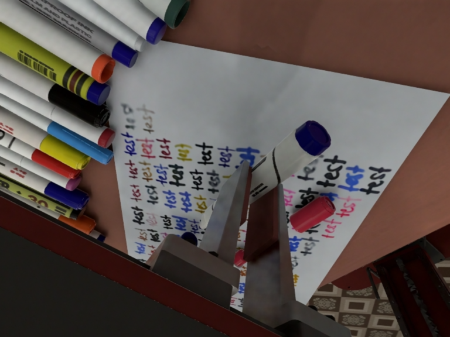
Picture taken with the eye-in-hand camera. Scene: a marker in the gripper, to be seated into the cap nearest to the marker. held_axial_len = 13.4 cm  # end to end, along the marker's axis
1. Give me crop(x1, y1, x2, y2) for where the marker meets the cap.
crop(150, 190, 250, 290)
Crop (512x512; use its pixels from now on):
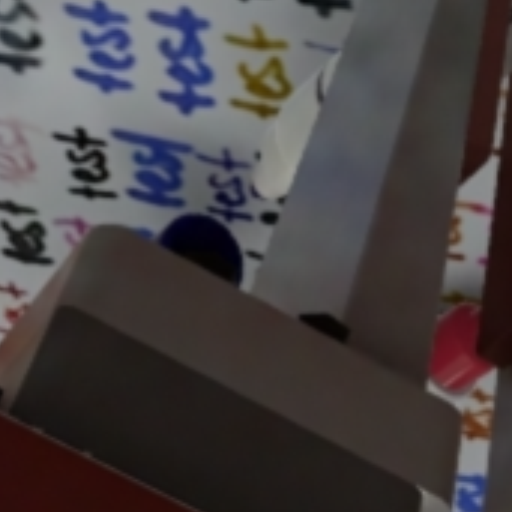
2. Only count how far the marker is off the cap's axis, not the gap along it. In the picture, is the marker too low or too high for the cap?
It's too high in the picture.
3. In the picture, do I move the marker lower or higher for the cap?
Move it lower in the picture.
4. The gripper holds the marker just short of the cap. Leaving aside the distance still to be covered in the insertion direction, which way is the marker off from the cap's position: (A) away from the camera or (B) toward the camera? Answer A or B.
A
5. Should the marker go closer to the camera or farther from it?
Closer
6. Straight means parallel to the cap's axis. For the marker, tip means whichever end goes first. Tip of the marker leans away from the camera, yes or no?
Yes
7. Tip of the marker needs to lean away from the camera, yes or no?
No
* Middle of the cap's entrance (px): (204, 256)
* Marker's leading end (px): (254, 193)
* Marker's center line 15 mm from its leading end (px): (291, 163)
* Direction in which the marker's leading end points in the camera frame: [-0.46, 0.48, 0.75]
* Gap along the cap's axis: 16.4 mm
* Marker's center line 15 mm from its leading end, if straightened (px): (307, 150)
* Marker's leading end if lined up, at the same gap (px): (258, 213)
